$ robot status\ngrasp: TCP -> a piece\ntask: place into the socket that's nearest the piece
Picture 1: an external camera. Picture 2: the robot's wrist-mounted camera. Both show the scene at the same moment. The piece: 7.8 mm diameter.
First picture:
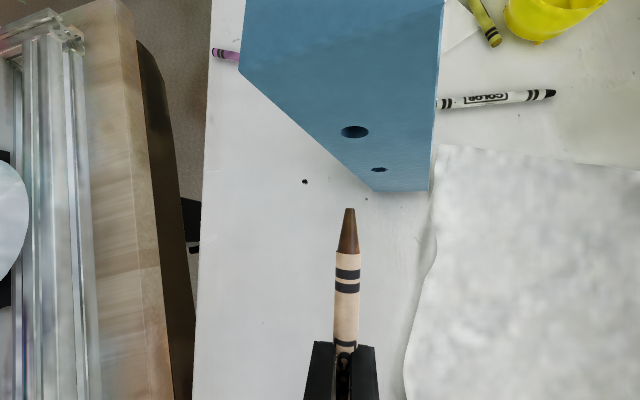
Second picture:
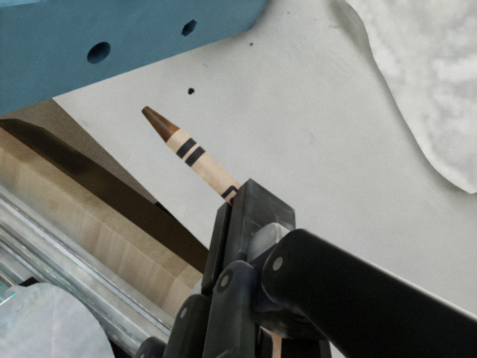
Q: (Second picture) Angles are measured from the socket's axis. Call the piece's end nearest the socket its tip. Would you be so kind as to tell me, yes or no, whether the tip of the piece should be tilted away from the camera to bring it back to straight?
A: Yes
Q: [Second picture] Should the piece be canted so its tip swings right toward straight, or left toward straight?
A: Right
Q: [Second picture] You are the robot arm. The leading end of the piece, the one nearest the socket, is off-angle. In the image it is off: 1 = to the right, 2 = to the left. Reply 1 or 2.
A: 2
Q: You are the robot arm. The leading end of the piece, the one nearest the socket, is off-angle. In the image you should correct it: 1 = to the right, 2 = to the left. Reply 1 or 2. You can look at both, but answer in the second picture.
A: 1
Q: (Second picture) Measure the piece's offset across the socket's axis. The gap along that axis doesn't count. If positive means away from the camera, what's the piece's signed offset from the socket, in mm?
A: -1.6 mm
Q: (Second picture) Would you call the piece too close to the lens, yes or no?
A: Yes
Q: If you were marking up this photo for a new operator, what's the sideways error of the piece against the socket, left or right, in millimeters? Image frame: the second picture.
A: Left, 1.6 mm
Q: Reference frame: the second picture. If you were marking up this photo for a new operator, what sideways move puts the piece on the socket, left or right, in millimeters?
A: Right, 1.6 mm
